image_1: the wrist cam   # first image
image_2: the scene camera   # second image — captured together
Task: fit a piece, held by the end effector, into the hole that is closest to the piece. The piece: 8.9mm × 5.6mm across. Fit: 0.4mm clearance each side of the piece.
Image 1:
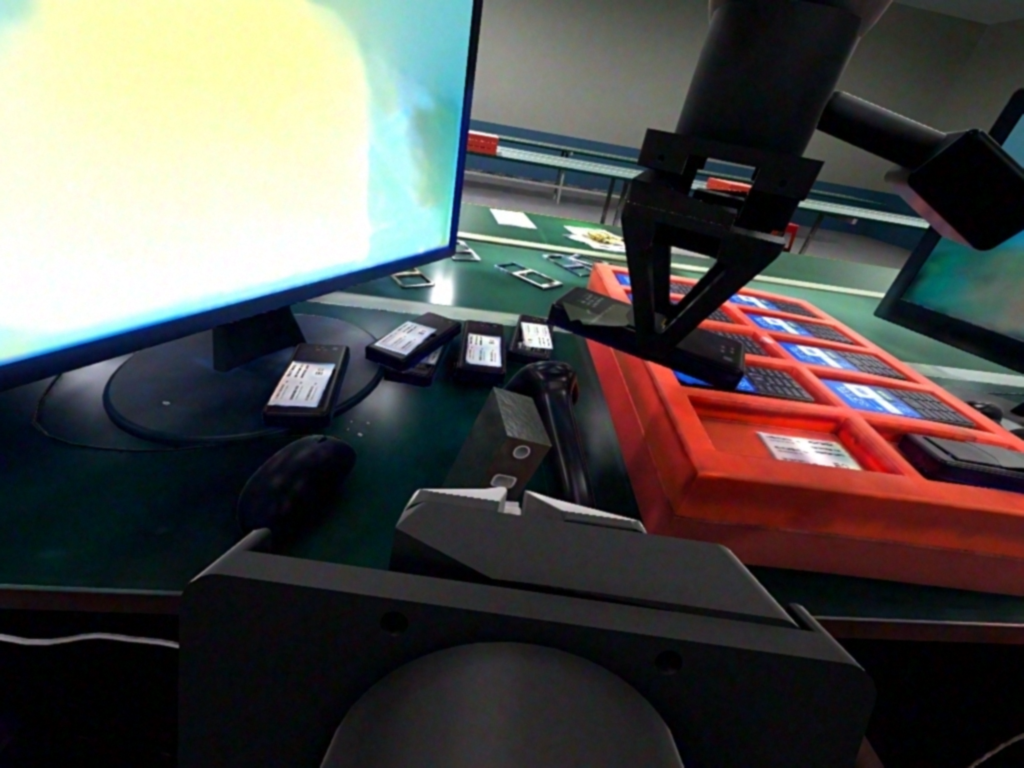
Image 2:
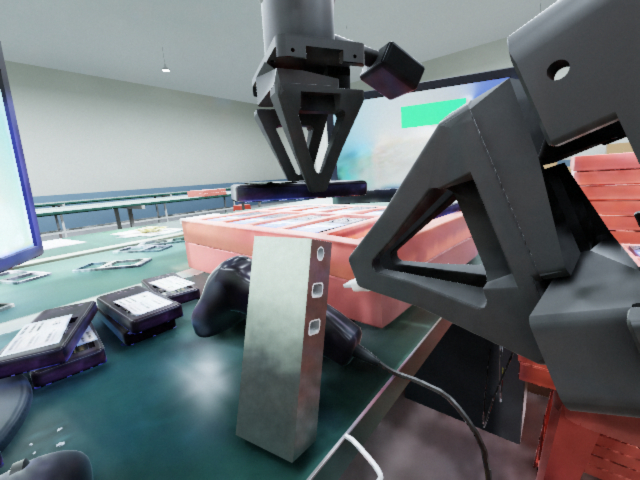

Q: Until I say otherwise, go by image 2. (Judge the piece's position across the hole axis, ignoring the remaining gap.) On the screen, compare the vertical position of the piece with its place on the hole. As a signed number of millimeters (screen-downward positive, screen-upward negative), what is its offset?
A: -5 mm
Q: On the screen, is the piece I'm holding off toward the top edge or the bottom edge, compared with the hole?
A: top
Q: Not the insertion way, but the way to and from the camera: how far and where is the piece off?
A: 4 mm too close to the camera
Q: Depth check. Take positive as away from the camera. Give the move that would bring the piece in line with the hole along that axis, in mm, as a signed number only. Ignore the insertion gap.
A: +4
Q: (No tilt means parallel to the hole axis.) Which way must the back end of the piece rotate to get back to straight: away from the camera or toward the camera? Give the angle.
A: Away from the camera, 20°
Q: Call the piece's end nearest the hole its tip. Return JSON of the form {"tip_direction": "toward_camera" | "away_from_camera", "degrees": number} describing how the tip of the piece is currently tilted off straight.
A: {"tip_direction": "away_from_camera", "degrees": 20}
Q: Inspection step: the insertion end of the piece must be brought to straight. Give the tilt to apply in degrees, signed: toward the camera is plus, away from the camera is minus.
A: 20°
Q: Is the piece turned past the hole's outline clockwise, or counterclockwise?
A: counterclockwise
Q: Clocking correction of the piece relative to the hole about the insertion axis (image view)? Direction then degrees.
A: CW 22 deg
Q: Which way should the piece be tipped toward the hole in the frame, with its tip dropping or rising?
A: rising
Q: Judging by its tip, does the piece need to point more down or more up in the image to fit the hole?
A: up
